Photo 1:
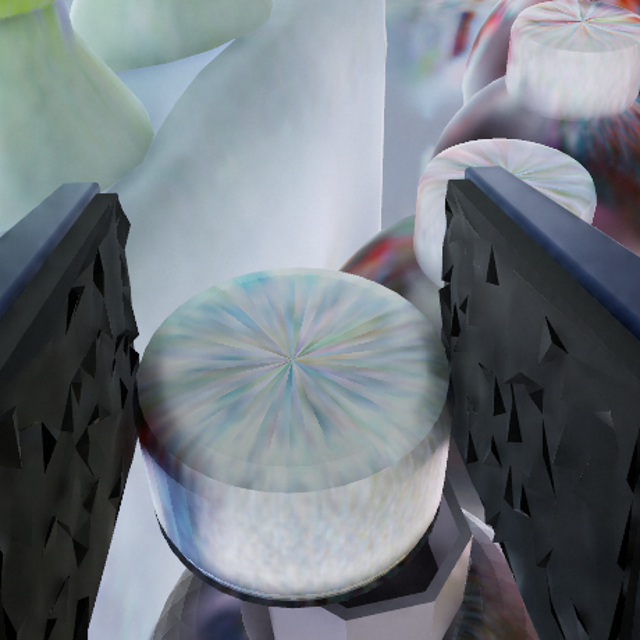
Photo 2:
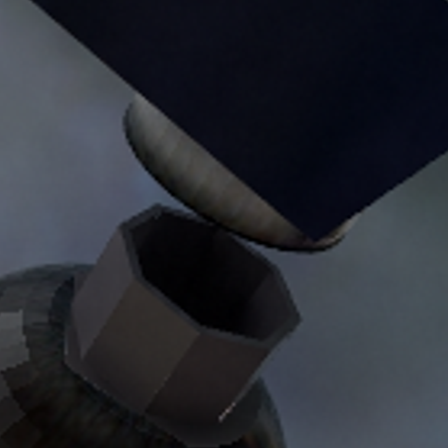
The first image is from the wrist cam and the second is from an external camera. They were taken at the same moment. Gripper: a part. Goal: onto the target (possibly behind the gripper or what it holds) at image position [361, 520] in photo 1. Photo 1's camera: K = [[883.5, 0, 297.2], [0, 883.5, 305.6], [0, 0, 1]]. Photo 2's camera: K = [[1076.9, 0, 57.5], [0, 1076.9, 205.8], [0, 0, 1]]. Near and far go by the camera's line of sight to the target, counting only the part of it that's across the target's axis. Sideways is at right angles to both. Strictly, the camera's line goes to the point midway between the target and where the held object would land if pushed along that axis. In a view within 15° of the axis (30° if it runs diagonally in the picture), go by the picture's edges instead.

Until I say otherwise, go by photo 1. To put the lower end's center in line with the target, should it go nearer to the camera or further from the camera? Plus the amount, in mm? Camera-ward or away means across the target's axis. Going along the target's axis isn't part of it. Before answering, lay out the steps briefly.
Photo 1: lower end at [297, 476], target at [361, 520]
Photo 2: lower end at [236, 167], target at [210, 272]
Let g be the gap along the axis, d the offset away from photo 1's camera, and s the offset to the right in photo 1
s ≈ -7.3 mm
In photo 1 it looks 4.6 mm out along the axis: 0.59 g + 0.81 d + 0.05 s = 4.6
In photo 2 it looks 13.0 mm out along the axis: 0.86 g + 0.19 d - 0.47 s = 13.0
Solving: g = 11.6 mm, d = -2.4 mm
=> 2.4 mm further

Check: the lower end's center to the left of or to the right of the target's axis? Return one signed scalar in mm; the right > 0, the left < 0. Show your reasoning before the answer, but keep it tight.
Lower end at [297, 476], target at [361, 520]
Gap along the axis ≈ 11.6 mm
Pushed straight on, it lands at [300, 537]
Its miss has a component of 60.5 px to the left
Scale that way ≈ 8.29 px/mm
Offset = 60.5 / 8.29 = 7.3 mm
=> -7.3

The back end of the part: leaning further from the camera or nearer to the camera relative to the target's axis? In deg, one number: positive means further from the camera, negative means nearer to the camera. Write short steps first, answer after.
Lower end at [297, 476]
10 mm back along its center line: [293, 416]
If it were straight, that would be at [293, 414]
The difference has a component of 1.6 px nearer to the camera
At about 7.16 px/mm, that's 1.6 / 7.16 = 0.2 mm
Its back end leans asin(0.2 / 10) = 1° that way, so its lower end points further from the camera
=> -1
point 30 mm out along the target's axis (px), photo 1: [363, 339]
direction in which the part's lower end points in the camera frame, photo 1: [0.03, 0.75, 0.67]
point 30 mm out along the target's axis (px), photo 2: [338, 85]
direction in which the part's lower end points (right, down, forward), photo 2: [-0.39, 0.75, 0.53]
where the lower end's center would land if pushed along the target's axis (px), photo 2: [193, 233]
